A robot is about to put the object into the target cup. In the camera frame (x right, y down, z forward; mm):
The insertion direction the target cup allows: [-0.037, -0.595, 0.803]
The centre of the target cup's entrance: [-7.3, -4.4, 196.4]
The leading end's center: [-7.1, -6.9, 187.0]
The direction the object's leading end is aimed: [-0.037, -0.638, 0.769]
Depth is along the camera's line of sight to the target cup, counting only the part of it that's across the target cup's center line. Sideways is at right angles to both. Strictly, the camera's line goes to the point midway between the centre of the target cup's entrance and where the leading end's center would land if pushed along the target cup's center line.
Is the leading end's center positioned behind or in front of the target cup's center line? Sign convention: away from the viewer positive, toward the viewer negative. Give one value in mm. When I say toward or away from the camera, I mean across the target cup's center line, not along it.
-7.6
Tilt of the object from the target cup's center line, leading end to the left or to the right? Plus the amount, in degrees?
0 degrees
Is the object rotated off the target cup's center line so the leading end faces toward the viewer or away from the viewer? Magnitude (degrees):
toward, 3 degrees
